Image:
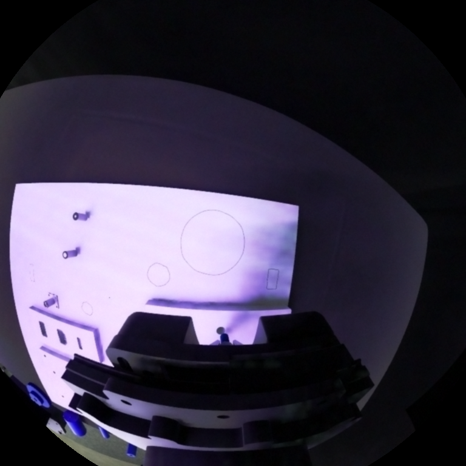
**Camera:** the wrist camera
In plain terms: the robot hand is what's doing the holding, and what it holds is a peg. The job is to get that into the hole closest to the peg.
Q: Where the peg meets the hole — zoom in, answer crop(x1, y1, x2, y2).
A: crop(160, 270, 260, 370)
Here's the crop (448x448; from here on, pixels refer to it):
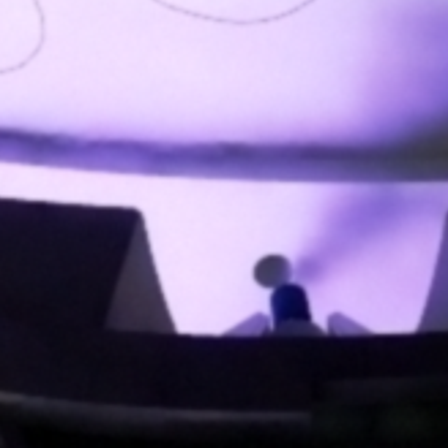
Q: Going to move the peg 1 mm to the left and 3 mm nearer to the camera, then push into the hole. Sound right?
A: No. Tilt the peg's back end 4 degrees to the right and 4 degrees further from the camera, pivoting on its leading end. Then make that move, and guide it straight in.
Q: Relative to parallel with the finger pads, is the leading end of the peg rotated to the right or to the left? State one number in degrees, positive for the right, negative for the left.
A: -5
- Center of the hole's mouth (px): [273, 271]
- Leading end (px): [288, 297]
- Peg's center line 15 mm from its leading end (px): [294, 332]
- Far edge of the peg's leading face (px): [292, 312]
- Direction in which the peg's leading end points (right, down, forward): [-0.12, 0.05, 0.99]
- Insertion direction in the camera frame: [-0.20, 0.00, 0.98]
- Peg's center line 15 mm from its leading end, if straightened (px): [300, 334]
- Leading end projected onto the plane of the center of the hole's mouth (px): [283, 281]
